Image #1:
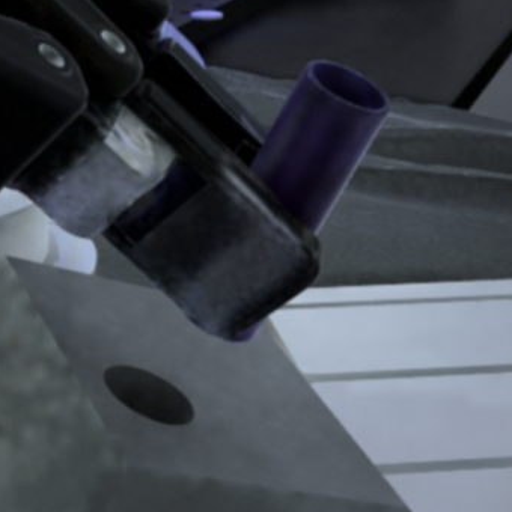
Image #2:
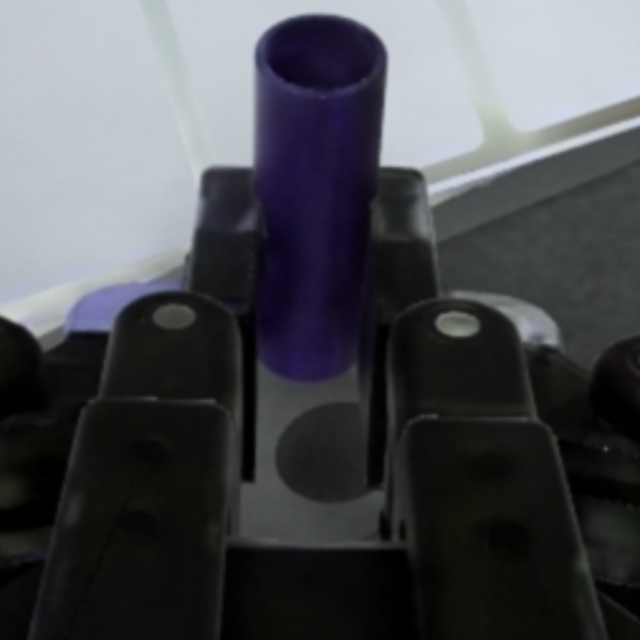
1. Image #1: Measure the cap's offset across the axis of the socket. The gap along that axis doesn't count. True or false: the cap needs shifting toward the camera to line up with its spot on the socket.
True
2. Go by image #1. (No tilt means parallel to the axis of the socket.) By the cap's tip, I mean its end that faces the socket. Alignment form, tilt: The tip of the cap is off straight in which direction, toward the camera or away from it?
The tip is off straight by 10° away from the camera.
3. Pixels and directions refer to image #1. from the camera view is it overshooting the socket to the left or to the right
to the right
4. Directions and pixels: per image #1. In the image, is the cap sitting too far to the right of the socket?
Yes
